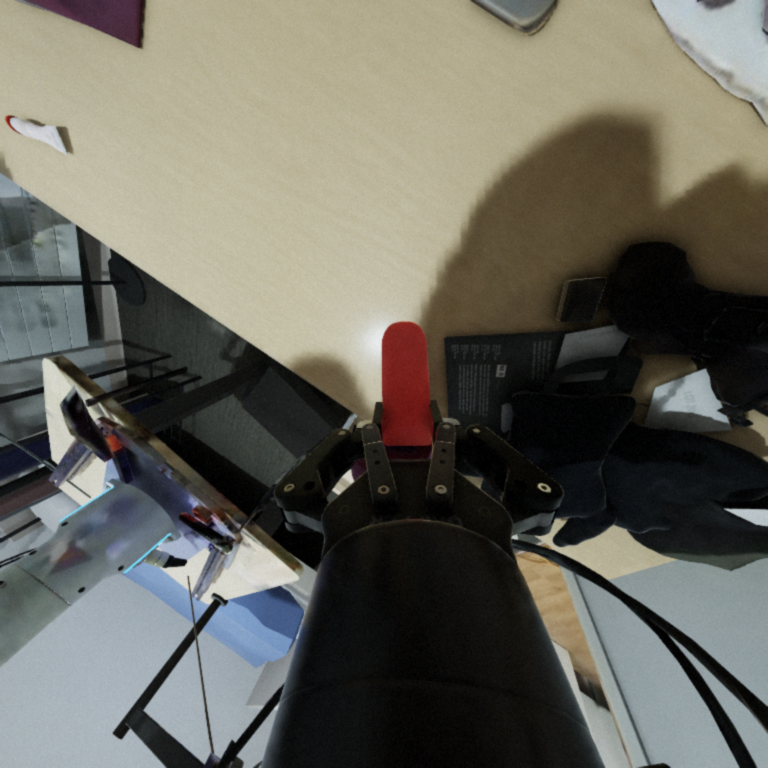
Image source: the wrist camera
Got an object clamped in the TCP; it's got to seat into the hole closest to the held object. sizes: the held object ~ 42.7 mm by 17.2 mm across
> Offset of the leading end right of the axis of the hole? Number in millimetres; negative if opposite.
16
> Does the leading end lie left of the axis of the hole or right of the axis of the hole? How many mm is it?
16 mm right
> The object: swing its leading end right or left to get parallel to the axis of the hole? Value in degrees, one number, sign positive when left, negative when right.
1
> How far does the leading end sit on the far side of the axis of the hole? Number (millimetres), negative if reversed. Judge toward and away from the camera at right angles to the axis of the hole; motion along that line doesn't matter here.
-3
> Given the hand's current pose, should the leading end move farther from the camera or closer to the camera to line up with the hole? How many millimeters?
3 mm farther
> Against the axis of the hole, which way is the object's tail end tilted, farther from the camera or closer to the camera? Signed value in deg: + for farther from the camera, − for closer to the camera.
6
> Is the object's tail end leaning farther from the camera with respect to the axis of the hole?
Yes
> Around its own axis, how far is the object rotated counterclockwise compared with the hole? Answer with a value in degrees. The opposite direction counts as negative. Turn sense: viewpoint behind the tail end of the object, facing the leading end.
13
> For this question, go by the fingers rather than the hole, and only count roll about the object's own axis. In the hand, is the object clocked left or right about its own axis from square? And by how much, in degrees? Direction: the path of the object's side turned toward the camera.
1 degree left
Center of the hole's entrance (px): (389, 440)
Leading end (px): (407, 440)
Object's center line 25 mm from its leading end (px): (406, 416)
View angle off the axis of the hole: 51 degrees
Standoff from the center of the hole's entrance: 3 mm
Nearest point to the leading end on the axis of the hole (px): (389, 438)
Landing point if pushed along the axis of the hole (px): (407, 443)
